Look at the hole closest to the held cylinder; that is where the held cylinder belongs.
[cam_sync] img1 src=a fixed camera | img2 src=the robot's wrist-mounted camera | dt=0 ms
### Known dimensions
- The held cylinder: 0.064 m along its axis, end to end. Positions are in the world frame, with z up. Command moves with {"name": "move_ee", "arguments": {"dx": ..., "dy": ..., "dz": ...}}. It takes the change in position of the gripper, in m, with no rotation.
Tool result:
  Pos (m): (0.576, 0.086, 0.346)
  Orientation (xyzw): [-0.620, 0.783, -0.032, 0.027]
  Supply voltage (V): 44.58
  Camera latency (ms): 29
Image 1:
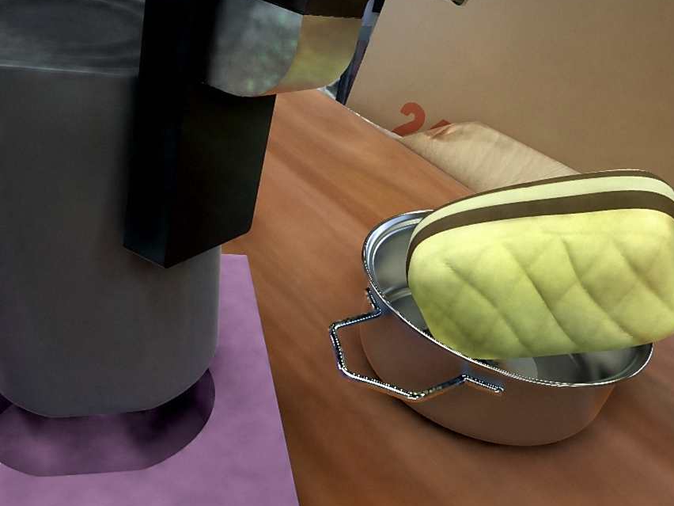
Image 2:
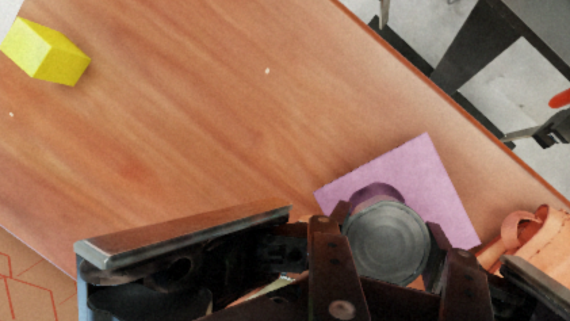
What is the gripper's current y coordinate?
0.086 m
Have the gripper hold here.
{"name": "move_ee", "arguments": {"dx": 0.000, "dy": 0.000, "dz": 0.000}}
